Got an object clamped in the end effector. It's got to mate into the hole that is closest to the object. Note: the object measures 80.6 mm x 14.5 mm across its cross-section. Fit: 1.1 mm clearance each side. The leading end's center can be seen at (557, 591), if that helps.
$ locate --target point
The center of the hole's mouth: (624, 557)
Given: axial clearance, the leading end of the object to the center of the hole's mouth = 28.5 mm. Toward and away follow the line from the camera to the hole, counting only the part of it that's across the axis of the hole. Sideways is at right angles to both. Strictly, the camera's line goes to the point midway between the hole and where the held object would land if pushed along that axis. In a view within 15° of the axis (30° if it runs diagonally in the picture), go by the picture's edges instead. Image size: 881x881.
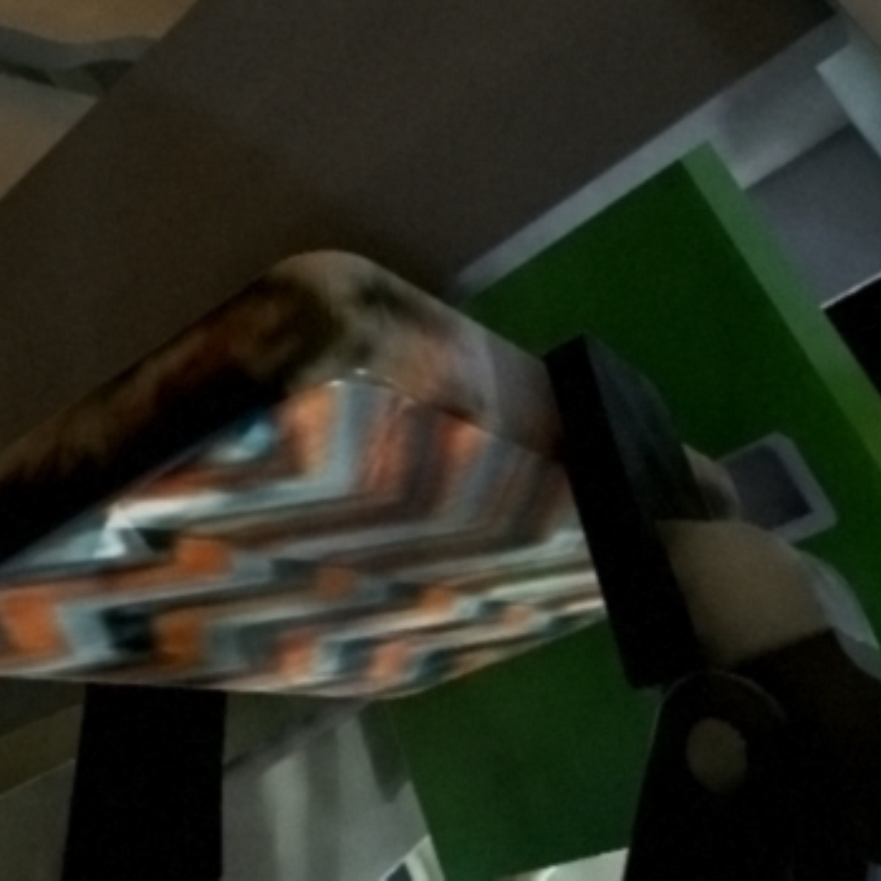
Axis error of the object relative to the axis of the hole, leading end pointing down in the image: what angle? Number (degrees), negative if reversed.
+19

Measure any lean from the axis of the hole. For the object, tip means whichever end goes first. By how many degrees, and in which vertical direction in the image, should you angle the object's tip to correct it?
19° up

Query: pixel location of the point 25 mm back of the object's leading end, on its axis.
(481, 572)

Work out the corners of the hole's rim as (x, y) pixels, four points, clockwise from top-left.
(472, 582), (769, 439), (821, 526), (502, 656)

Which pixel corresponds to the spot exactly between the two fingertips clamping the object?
(353, 431)

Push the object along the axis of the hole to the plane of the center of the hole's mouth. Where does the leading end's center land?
(624, 549)

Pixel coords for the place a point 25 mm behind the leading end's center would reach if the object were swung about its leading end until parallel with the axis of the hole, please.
(479, 638)
